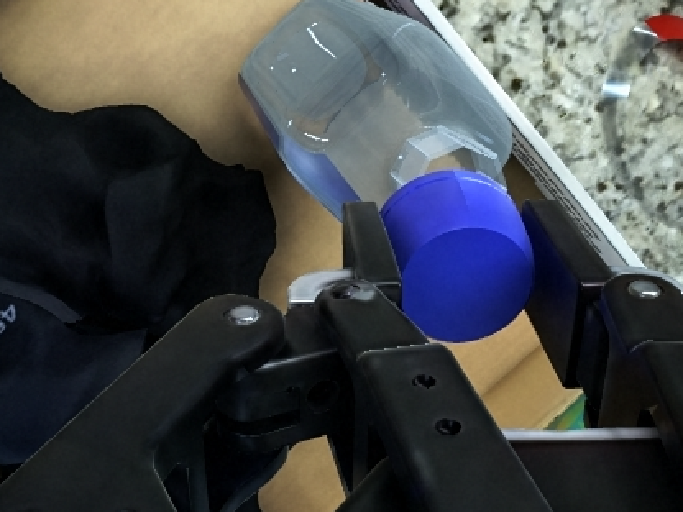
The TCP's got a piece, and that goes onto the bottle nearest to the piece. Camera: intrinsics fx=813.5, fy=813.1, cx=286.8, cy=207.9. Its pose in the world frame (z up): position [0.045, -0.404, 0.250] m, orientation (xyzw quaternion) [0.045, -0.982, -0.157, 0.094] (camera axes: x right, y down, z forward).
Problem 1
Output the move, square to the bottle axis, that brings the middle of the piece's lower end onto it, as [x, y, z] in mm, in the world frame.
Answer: [-15.1, -1.7, 0.0]

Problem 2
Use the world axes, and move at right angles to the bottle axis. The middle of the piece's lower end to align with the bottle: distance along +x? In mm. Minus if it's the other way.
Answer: -15.1

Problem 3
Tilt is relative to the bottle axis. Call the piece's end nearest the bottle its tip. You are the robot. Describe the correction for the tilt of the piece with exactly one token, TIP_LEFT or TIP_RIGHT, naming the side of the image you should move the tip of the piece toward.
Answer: TIP_LEFT

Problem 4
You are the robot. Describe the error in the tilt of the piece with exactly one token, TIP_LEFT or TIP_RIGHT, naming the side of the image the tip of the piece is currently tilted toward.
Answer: TIP_RIGHT

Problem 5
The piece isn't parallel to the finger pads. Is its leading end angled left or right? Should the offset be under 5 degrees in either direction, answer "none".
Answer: none

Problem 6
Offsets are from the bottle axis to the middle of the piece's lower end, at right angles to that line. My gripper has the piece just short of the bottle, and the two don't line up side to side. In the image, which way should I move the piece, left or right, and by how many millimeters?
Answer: Right, 15.2 mm

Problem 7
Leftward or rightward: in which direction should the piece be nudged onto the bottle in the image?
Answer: Rightward

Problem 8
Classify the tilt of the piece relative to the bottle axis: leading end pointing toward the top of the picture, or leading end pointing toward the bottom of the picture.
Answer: up

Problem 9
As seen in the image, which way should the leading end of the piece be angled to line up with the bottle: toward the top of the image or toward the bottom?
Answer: bottom

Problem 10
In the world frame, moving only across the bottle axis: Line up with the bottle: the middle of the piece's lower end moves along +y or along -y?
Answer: -y

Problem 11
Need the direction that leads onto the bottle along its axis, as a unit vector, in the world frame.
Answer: [0.00, 0.00, -1.00]

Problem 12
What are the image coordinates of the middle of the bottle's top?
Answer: (459, 190)

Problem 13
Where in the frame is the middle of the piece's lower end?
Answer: (444, 236)

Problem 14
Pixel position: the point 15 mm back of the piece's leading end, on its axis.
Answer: (458, 270)

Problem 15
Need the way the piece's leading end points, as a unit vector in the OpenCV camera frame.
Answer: [-0.01, -0.41, 0.91]

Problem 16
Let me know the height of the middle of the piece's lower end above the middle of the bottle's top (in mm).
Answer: 31.0

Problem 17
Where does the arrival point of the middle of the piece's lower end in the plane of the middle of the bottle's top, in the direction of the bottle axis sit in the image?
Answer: (401, 193)

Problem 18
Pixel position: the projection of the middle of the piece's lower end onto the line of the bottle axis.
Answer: (511, 233)
